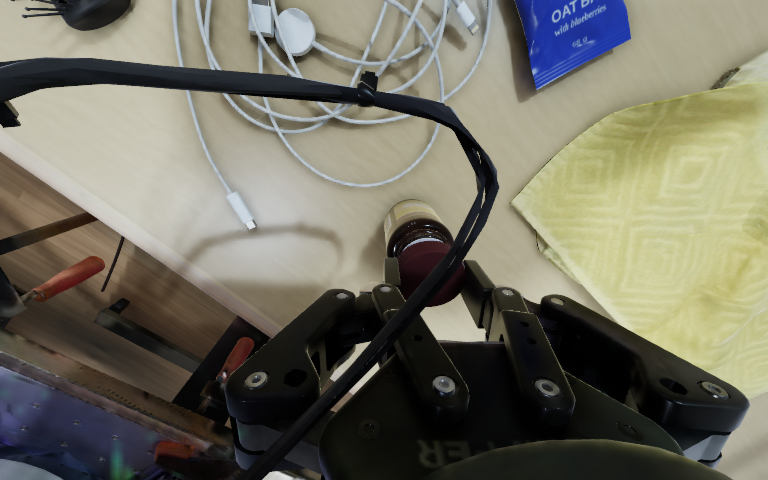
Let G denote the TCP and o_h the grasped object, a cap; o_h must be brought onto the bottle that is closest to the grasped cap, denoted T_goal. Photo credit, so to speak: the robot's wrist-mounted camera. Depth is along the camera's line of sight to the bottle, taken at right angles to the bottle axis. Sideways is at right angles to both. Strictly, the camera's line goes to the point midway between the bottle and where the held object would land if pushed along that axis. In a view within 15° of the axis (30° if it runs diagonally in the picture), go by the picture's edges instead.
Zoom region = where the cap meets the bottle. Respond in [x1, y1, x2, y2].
[380, 230, 480, 330]
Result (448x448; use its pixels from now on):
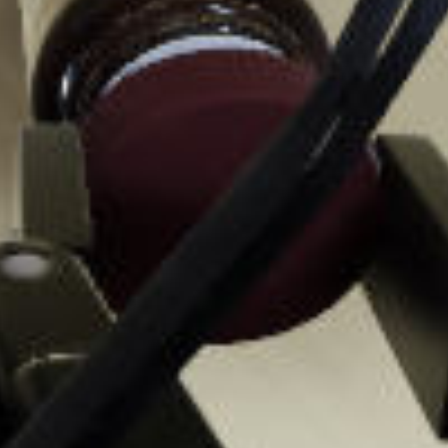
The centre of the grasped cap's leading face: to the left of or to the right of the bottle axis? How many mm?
0.1 mm left
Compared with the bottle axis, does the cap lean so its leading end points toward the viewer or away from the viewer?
toward
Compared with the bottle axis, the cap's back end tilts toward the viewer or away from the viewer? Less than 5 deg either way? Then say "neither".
away
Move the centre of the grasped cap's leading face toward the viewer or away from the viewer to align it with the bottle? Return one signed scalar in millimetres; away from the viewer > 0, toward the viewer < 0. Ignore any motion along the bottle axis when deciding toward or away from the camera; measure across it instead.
-0.2
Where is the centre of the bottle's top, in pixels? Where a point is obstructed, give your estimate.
(208, 158)
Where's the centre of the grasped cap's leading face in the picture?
(215, 178)
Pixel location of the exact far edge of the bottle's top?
(250, 264)
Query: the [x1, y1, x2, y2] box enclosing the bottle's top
[79, 37, 337, 271]
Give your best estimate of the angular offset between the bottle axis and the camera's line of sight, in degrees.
27
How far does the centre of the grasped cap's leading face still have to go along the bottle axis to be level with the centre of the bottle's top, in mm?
5.5 mm
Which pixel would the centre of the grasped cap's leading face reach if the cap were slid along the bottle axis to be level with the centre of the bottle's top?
(208, 160)
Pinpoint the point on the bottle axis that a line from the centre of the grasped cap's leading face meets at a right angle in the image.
(215, 176)
